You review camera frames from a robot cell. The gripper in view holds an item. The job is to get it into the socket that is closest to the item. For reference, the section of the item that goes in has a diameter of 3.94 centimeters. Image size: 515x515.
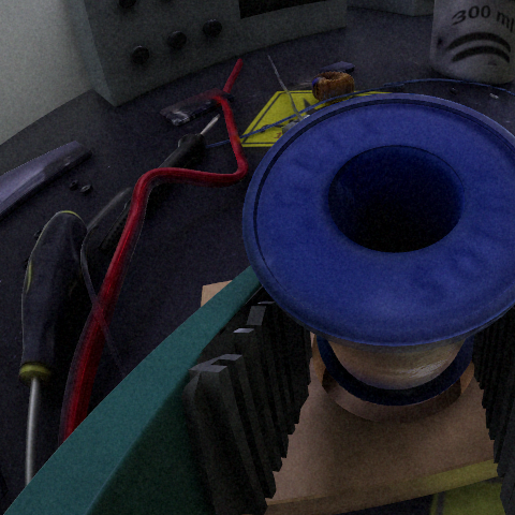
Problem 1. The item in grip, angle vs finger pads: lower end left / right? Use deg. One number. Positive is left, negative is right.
0
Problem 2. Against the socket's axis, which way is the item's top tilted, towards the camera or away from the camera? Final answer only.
Towards
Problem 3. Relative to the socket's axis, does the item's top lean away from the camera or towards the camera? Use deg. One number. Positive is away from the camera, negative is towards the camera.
-15
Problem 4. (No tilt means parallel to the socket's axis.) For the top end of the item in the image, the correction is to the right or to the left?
right
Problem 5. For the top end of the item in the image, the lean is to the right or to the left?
left
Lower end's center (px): (397,327)
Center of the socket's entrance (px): (395,345)
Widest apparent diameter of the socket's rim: 164 px
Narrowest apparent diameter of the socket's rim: 140 px
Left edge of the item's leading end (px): (318,321)
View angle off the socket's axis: 32°
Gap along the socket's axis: 8.1 mm
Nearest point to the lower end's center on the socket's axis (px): (396,328)
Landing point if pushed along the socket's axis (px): (395,345)
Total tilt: 16°
